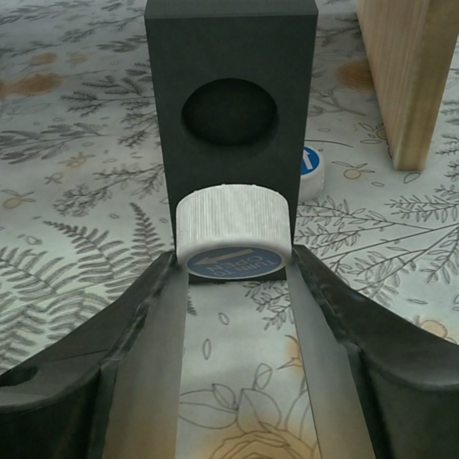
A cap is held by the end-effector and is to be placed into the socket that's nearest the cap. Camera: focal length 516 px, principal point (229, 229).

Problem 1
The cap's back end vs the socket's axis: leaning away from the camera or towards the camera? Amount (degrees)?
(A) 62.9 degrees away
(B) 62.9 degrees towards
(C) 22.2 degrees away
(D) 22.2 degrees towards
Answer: C

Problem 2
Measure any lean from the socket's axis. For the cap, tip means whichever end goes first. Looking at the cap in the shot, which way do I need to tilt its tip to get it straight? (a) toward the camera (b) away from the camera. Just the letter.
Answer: b

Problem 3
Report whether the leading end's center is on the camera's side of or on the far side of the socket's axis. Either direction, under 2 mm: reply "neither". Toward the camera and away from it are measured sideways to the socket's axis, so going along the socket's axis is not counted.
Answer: Far side

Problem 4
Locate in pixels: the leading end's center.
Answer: (232, 209)

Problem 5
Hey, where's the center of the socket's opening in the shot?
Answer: (229, 123)

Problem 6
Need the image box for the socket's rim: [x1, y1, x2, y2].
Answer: [180, 78, 279, 162]

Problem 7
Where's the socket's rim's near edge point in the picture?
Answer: (227, 78)

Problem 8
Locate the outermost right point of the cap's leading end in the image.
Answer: (287, 206)

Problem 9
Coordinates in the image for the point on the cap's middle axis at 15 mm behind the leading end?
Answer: (234, 261)

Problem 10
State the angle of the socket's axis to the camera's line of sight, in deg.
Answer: 33.6 degrees

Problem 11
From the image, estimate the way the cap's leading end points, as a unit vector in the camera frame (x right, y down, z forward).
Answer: [-0.04, -0.92, 0.38]

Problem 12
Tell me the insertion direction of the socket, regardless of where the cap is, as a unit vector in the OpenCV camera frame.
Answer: [-0.03, -0.71, 0.70]

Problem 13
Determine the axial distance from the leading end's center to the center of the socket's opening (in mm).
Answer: 37.0 mm

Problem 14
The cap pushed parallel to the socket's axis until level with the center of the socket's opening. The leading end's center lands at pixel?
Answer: (228, 130)

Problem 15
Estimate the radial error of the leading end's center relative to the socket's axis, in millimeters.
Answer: 2.9 mm
